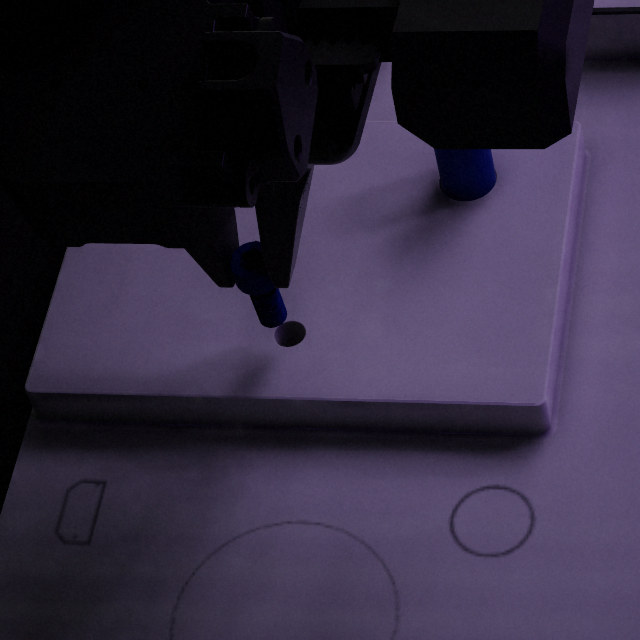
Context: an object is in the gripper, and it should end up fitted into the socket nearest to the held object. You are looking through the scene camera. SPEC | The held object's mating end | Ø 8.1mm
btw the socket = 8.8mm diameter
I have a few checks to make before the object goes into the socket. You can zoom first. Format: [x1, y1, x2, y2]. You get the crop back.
[180, 190, 370, 380]
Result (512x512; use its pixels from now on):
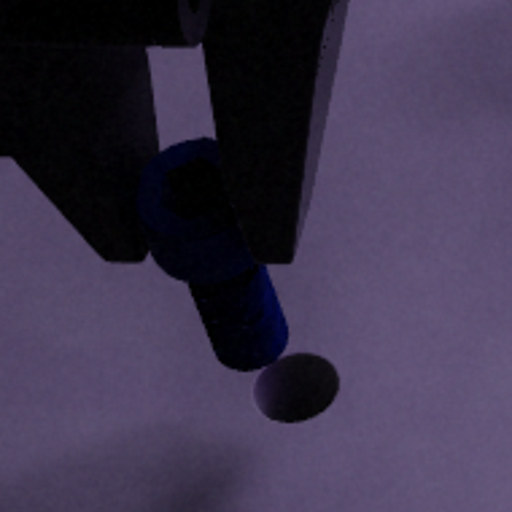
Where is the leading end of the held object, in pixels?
[252, 341]
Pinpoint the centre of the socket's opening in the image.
[295, 387]
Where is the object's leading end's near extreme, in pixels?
[262, 372]
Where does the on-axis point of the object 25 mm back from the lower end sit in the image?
[201, 207]
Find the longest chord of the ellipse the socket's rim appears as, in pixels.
86 px
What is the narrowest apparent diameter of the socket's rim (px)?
65 px
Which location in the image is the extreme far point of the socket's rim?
[285, 356]
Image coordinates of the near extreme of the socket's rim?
[305, 419]
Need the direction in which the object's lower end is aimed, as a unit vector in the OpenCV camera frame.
[0.19, 0.53, 0.82]
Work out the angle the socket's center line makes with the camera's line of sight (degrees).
40.0°
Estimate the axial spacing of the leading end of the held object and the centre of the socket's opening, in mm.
11 mm
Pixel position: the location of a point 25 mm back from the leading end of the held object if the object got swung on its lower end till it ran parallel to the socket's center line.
[202, 187]
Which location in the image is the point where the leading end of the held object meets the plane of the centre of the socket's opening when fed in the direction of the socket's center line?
[273, 406]
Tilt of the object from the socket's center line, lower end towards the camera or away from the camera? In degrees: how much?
away, 5.7°
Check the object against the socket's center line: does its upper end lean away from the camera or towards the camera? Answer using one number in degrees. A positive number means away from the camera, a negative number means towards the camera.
-5.7
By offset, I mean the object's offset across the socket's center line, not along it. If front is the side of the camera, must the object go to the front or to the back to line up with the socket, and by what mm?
To the back, 2 mm.
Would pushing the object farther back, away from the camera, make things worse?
No
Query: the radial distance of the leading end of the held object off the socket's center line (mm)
3 mm
